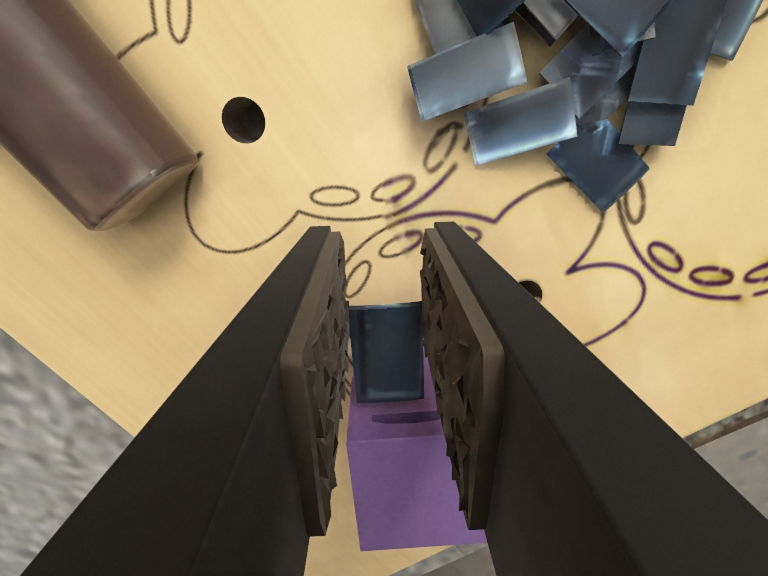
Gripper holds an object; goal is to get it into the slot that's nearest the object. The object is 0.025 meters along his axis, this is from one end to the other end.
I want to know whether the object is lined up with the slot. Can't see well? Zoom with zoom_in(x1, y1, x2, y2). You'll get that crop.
zoom_in(310, 240, 500, 430)
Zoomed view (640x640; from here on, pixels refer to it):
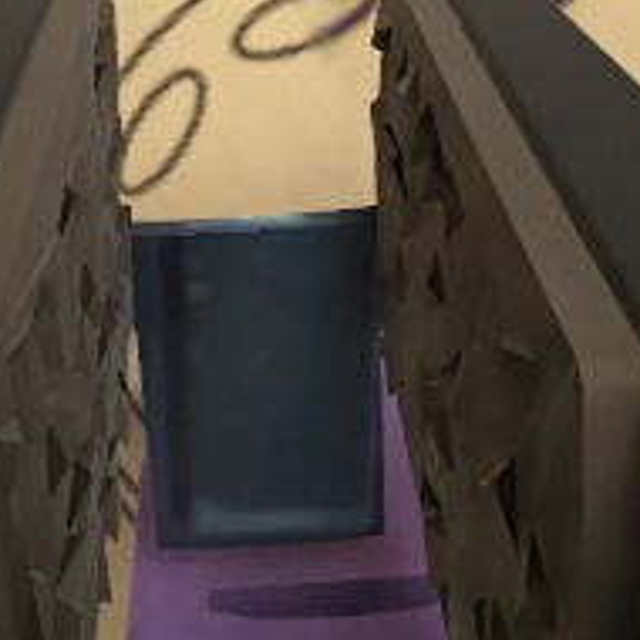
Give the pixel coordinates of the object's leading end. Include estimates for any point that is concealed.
(271, 540)
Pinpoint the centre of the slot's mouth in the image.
(340, 598)
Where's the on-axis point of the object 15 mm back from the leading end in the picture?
(259, 353)
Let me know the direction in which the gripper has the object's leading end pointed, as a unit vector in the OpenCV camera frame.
[0.06, 0.92, 0.40]
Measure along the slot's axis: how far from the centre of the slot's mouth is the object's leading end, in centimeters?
0.2 cm
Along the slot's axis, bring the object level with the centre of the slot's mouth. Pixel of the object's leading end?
(273, 568)
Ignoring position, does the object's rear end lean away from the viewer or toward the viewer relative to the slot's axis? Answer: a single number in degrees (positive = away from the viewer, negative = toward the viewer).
-1
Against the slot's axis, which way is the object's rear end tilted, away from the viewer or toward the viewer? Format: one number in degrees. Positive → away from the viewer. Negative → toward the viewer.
-1
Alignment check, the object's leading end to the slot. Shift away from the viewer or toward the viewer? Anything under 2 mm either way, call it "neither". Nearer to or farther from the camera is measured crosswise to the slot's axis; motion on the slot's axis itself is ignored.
Toward
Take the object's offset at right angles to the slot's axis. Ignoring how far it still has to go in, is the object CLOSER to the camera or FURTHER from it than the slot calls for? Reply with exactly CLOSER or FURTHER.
FURTHER
